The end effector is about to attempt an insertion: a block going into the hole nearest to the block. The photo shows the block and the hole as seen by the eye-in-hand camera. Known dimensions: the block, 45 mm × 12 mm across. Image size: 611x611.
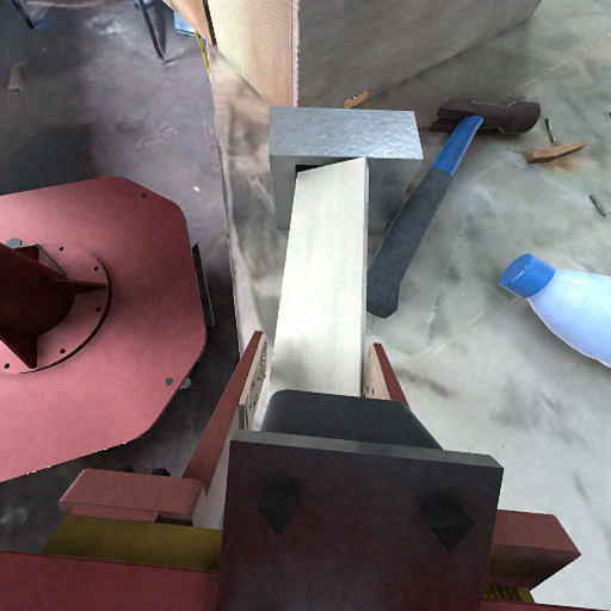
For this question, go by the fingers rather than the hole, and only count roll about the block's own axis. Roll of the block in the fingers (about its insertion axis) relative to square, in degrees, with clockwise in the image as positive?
-23°
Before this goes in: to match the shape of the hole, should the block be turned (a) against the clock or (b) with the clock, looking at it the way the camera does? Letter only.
b
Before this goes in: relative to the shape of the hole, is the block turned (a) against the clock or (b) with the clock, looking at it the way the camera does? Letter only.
a
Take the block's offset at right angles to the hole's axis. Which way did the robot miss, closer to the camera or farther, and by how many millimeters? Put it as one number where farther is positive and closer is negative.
-5 mm
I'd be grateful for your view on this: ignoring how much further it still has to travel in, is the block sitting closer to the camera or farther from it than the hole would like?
closer
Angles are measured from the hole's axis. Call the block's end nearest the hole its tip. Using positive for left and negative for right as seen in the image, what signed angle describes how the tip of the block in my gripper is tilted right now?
-6°
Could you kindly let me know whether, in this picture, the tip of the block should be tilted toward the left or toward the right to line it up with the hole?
The tip should be tilted toward the left.
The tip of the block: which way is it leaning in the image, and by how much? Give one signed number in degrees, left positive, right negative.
-6°
